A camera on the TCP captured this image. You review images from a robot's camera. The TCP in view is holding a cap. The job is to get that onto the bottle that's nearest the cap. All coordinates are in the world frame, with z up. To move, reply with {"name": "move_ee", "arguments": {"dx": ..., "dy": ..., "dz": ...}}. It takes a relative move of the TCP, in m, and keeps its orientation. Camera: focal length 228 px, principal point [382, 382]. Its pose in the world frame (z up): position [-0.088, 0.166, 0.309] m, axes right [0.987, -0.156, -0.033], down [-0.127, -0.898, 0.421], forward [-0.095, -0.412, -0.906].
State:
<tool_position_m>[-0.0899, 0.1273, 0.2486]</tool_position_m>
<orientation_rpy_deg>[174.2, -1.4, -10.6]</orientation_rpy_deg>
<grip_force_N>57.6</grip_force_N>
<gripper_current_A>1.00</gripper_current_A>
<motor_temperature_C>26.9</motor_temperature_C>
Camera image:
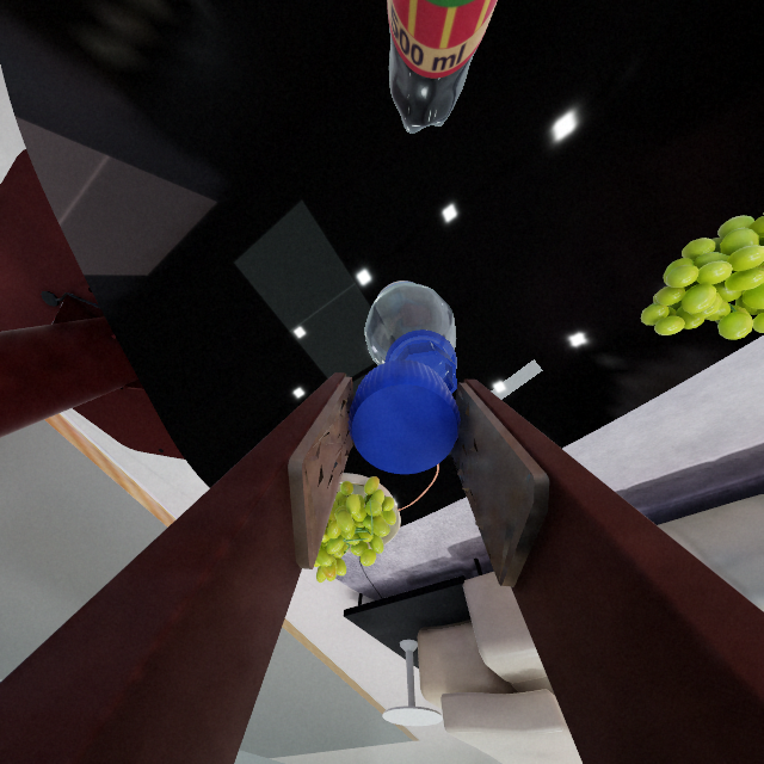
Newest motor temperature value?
26.9 C
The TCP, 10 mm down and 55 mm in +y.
{"name": "move_ee", "arguments": {"dx": 0.0000, "dy": 0.0550, "dz": -0.0100}}
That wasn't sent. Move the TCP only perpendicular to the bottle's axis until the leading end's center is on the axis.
{"name": "move_ee", "arguments": {"dx": 0.0097, "dy": -0.0002, "dz": 0.0000}}
